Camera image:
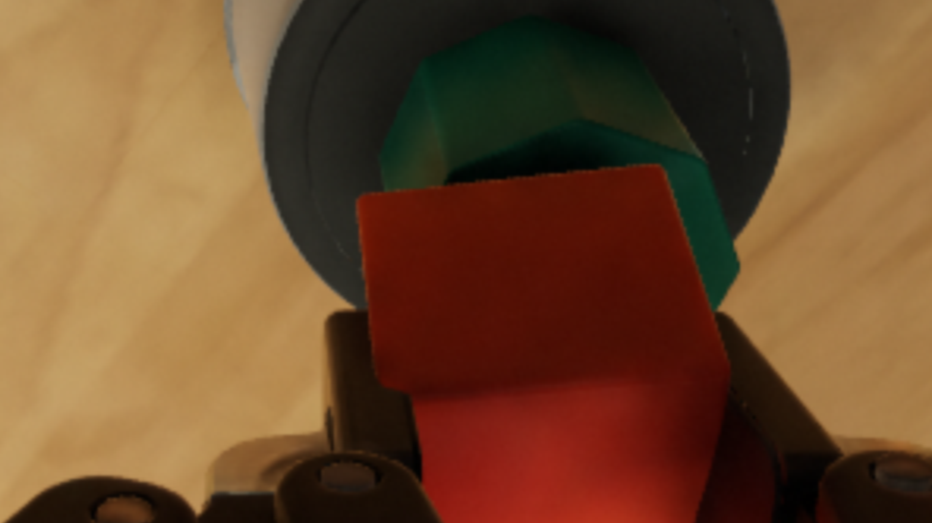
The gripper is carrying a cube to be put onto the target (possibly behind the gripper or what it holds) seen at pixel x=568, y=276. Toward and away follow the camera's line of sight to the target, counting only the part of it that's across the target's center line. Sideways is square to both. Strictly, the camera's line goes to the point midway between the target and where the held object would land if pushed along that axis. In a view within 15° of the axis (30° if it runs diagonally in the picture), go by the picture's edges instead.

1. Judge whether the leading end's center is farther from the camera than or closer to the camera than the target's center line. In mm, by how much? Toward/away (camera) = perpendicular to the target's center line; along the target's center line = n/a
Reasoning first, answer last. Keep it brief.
Leading end at (509, 272), target at (568, 276)
Gap along the axis ≈ 4.0 mm
Pushed straight on, it lands at (504, 256)
Its miss has a component of 39.4 px closer to the camera
Scale that way ≈ 7.39 px/mm
Offset = 39.4 / 7.39 = 5.3 mm
Answer: closer, 5.3 mm
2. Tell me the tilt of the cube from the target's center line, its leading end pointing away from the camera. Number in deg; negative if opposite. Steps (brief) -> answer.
If it were straight, the cube would be seen about 29° from end-on
It's seen about 41° from end-on
Its tail end leans 41 - 29 = 12° farther from the camera, so its leading end points closer to the camera
Answer: -12
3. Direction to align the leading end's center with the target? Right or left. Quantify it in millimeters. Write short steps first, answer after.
Leading end at (509, 272), target at (568, 276)
Gap along the axis ≈ 4.0 mm
Pushed straight on, it lands at (504, 256)
Its miss has a component of 54.5 px left
Scale that way ≈ 8.67 px/mm
Offset = 54.5 / 8.67 = 6.3 mm
Answer: right, 6.3 mm
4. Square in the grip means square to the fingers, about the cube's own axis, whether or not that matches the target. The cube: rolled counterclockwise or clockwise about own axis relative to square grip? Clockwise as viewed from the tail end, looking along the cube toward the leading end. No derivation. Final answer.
counterclockwise
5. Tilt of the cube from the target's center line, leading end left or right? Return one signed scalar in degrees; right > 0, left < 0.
+4
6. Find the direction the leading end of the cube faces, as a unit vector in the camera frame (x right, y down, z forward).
[0.02, -0.66, 0.75]
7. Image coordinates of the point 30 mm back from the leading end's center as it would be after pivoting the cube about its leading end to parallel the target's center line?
(552, 415)
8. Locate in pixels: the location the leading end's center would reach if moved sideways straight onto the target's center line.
(574, 293)
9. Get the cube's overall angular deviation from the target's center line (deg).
12 degrees
